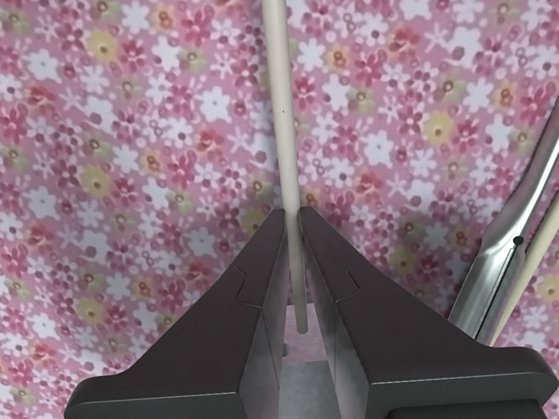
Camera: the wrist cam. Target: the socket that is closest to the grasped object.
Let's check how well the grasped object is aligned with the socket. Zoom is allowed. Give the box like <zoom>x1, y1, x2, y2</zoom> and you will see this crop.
<zoom>230, 250, 370, 390</zoom>
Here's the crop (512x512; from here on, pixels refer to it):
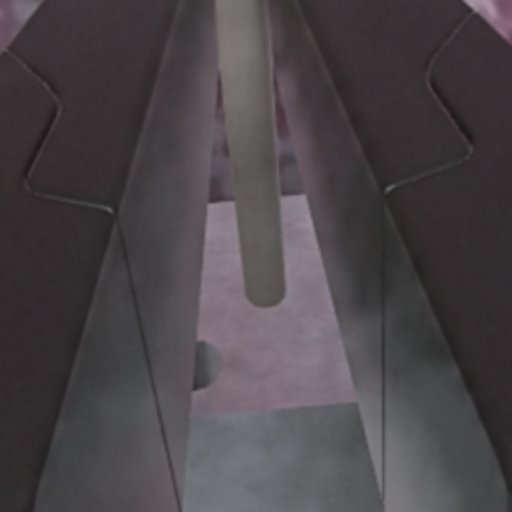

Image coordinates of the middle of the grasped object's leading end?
(265, 295)

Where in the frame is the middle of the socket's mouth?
(180, 366)

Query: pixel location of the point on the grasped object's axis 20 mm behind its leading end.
(252, 146)

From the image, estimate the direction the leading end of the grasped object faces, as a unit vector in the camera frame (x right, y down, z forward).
[0.09, 0.88, 0.47]

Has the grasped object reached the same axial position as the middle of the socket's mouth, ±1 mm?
No

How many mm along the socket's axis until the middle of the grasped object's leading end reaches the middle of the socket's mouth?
9.5 mm

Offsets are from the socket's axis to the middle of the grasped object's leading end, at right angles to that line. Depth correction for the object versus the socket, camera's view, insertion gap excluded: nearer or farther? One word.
farther

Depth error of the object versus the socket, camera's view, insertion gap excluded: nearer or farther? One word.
nearer

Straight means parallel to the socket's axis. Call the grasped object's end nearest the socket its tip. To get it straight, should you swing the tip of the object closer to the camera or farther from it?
closer

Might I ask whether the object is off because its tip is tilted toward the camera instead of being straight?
No
